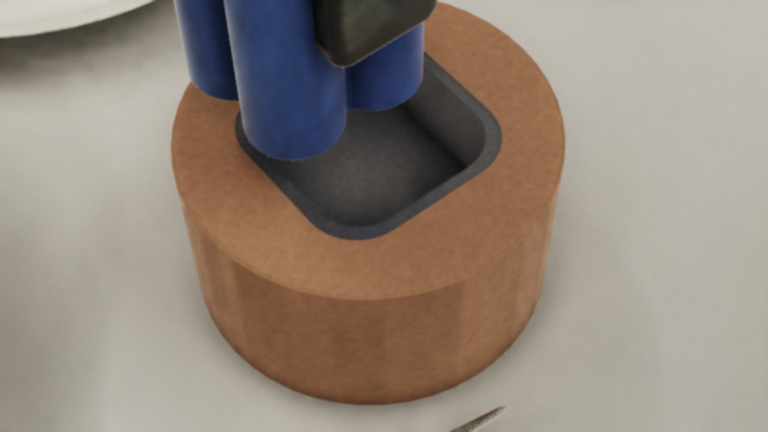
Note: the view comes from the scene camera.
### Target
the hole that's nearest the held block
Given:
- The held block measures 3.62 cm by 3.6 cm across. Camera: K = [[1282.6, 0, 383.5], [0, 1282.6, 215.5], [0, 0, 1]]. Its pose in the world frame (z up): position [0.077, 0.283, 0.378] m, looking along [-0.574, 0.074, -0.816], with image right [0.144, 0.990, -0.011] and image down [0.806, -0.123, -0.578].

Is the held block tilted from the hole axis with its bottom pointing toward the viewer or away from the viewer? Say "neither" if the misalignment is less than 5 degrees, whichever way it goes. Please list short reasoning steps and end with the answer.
If it were straight, the held block would be seen about 42° from end-on
It's seen about 43° from end-on
Its tail end leans 43 - 42 = 1° away from the viewer, so its bottom points toward the viewer
Answer: neither
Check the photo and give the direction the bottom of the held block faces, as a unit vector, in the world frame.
[0.01, 0.00, -1.00]
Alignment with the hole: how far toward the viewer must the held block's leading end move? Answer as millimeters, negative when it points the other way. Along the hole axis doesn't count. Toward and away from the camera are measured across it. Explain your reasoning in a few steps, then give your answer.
Bottom at (305, 70), hole at (367, 130)
Gap along the axis ≈ 15.0 mm
Pushed straight in, it lands at (309, 122)
Its miss has a component of 11.7 px away from the viewer
Scale that way ≈ 4.02 px/mm
Offset = 11.7 / 4.02 = 2.9 mm
Answer: 2.9
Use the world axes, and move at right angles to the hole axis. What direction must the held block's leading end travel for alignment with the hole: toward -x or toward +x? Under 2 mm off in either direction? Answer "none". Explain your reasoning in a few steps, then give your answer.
Move to the right ≈ 11.0 mm, along [0.08, 1.00, 0.00]
Move away from the viewer ≈ -2.9 mm, along [-1.00, 0.08, 0.00]
x: 11.0 × 0.08 + -2.9 × -1.0 = 3.8 mm
Answer: +x
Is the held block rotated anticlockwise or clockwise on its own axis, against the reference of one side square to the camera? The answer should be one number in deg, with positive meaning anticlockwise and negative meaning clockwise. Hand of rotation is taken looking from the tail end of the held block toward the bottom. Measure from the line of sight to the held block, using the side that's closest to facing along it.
33
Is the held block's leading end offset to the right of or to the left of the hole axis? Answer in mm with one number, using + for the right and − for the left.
-11.0
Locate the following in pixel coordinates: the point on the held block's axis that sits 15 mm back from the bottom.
(299, 11)
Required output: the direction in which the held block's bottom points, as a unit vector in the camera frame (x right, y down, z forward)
[0.01, 0.59, 0.81]
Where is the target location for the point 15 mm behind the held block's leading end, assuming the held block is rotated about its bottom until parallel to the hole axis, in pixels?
(299, 12)
